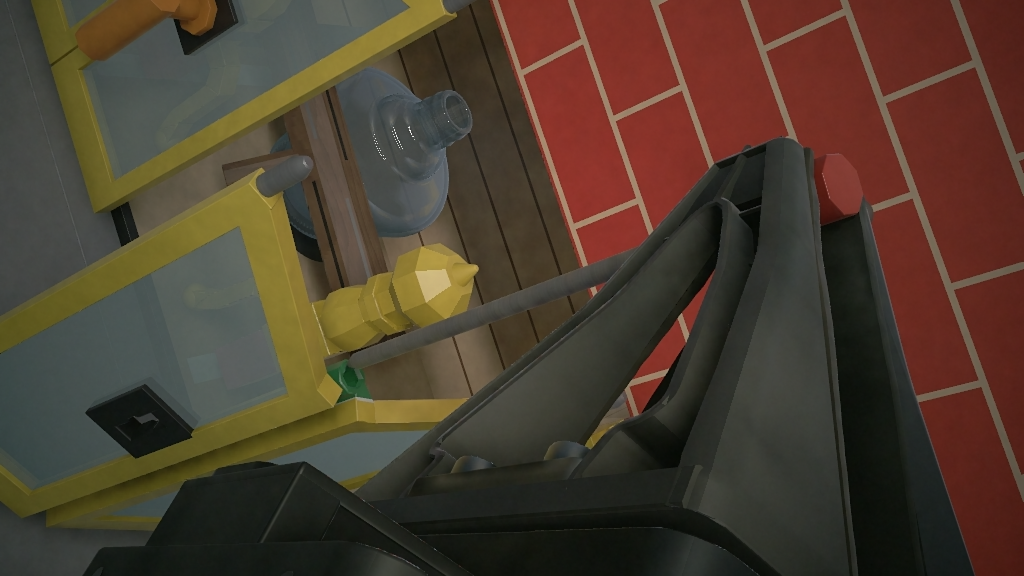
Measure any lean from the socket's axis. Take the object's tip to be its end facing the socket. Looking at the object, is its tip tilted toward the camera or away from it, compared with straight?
away
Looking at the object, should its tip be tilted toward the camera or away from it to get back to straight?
toward
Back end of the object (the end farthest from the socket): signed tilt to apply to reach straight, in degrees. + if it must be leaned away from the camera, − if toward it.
16°
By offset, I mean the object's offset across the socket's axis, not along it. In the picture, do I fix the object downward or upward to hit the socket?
Fix it downward in the picture.
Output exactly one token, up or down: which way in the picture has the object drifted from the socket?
up
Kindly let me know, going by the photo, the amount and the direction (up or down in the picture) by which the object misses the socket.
Up, 3 mm
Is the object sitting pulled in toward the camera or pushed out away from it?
Pulled in toward the camera, 2 mm.
